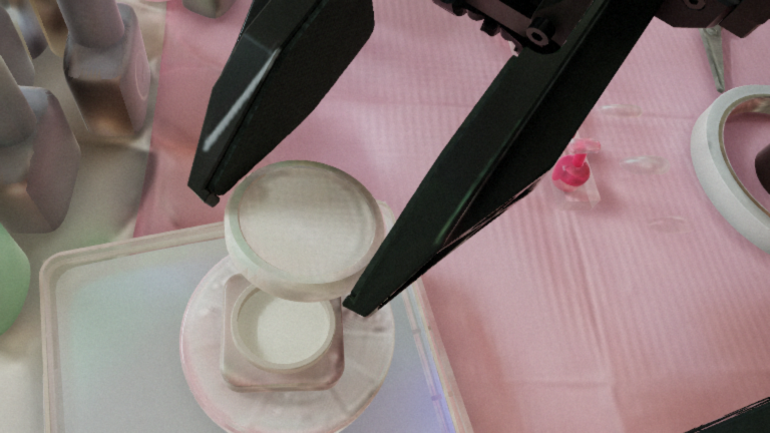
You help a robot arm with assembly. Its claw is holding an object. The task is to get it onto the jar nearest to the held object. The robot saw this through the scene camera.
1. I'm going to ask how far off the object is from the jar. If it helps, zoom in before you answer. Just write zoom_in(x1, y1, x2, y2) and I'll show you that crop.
zoom_in(160, 90, 500, 430)
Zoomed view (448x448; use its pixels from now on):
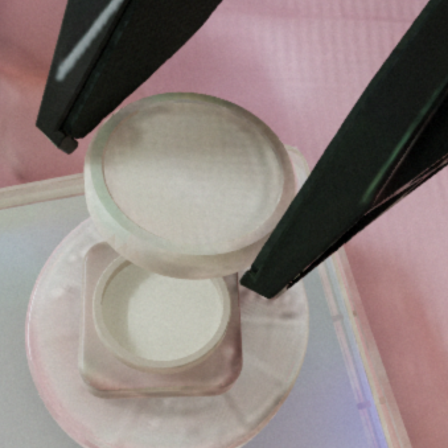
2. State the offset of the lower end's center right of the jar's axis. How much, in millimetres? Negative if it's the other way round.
3
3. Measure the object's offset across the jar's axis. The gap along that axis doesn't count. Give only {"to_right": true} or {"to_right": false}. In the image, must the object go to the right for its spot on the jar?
{"to_right": false}
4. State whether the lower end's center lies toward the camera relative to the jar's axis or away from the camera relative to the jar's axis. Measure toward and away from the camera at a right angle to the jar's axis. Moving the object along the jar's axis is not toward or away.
Away
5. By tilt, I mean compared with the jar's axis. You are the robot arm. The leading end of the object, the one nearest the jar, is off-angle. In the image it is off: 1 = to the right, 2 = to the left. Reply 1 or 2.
2
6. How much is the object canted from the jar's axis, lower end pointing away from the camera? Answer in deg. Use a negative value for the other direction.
-4
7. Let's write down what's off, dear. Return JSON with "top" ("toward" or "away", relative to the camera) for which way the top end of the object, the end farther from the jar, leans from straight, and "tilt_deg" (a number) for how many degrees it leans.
{"top": "away", "tilt_deg": 4}
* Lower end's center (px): (189, 191)
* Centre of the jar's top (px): (162, 303)
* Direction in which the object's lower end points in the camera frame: [-0.22, 0.55, 0.80]
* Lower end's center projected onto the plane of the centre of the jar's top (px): (180, 278)
